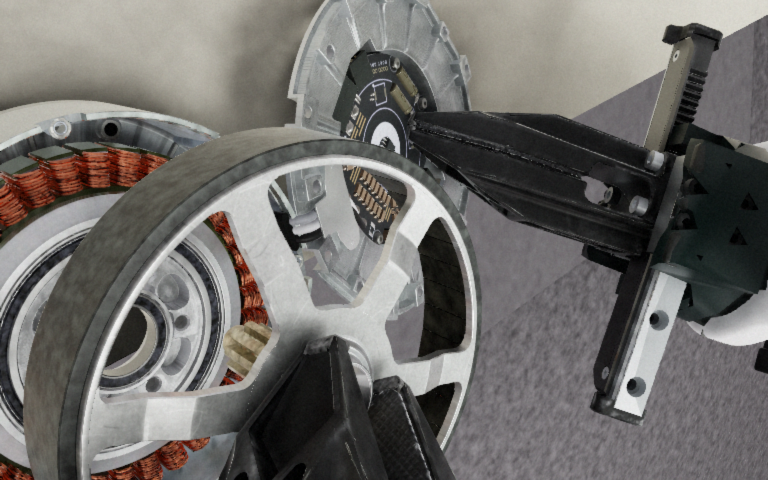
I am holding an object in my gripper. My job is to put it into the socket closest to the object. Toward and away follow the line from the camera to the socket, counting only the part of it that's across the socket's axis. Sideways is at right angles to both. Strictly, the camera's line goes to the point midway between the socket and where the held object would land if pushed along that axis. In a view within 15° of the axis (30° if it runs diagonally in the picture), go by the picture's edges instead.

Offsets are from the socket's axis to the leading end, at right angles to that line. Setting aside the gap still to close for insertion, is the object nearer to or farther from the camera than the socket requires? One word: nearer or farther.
farther
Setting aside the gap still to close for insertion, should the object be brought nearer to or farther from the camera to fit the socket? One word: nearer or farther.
nearer
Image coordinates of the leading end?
x=236, y=339
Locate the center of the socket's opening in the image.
x=121, y=341
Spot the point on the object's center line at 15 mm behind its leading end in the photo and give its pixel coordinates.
x=279, y=366
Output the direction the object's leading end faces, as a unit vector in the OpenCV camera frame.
[-0.66, -0.24, 0.71]
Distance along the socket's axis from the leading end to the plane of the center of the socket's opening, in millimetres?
23.3 mm
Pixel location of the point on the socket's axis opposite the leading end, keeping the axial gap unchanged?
x=175, y=379
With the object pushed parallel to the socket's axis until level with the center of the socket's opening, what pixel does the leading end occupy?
x=178, y=306
